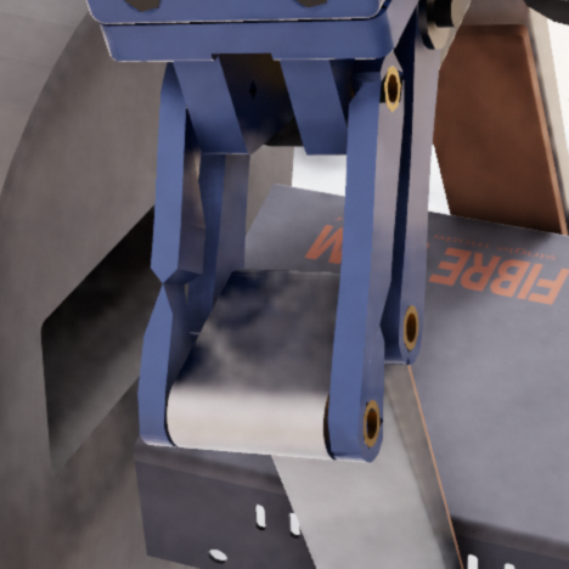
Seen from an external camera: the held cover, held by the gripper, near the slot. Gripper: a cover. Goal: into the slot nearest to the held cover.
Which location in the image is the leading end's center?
(214, 358)

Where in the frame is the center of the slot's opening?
(153, 283)

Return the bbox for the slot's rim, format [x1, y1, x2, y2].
[40, 110, 245, 479]

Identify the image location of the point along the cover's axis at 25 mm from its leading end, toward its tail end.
(349, 387)

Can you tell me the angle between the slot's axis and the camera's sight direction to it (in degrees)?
67

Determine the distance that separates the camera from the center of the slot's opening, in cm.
34.8 cm

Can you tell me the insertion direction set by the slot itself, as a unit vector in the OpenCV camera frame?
[-0.89, -0.21, 0.40]

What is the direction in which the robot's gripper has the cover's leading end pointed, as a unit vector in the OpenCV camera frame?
[-0.93, -0.17, 0.33]

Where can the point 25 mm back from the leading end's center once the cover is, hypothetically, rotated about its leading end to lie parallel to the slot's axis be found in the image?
(345, 394)

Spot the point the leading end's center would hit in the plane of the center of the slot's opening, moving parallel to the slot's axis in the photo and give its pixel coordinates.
(164, 345)

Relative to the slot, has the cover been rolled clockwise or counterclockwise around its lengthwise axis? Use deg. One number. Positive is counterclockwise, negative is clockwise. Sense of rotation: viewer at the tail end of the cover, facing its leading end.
+8

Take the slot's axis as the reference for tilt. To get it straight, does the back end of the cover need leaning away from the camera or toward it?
Toward the camera

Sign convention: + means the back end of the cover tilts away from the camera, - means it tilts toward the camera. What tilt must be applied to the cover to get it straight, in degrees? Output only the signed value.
-4

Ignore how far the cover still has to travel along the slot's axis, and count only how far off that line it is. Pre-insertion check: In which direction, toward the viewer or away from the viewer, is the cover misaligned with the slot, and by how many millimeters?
Away from the viewer, 12.0 mm

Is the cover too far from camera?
Yes
